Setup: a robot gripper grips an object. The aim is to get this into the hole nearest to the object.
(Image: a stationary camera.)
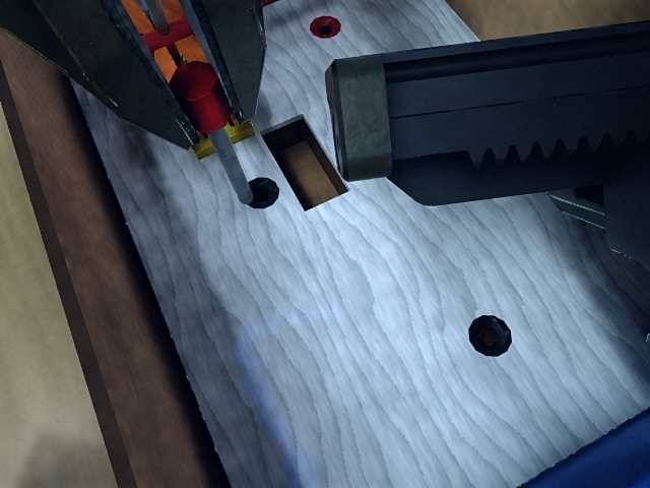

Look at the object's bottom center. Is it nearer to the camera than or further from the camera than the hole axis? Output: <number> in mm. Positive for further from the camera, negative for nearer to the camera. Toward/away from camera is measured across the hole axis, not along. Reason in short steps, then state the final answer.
Bottom at [247, 201], hole at [260, 192]
Gap along the axis ≈ 0.8 mm
Pushed straight in, it lands at [248, 203]
Its miss has a component of 6.6 px nearer to the camera
Scale that way ≈ 3.14 px/mm
Offset = 6.6 / 3.14 = 2.1 mm
=> -2.1
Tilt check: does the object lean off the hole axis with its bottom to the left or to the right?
right
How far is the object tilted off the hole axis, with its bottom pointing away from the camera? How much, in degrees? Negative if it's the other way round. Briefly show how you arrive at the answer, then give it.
Bottom at [247, 201]
50 mm back along its center line: [195, 82]
If it were straight, that would be at [203, 65]
The difference has a component of 13.8 px nearer to the camera
At about 4.06 px/mm, that's 13.8 / 4.06 = 3.4 mm
Its upper end leans asin(3.4 / 50) = 4° that way, so its bottom points further from the camera
=> +4
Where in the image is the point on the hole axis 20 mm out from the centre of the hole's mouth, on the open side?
[249, 149]
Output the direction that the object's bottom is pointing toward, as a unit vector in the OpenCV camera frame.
[0.06, 0.36, 0.93]
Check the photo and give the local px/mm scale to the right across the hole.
3.7
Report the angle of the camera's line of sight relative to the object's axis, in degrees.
28°
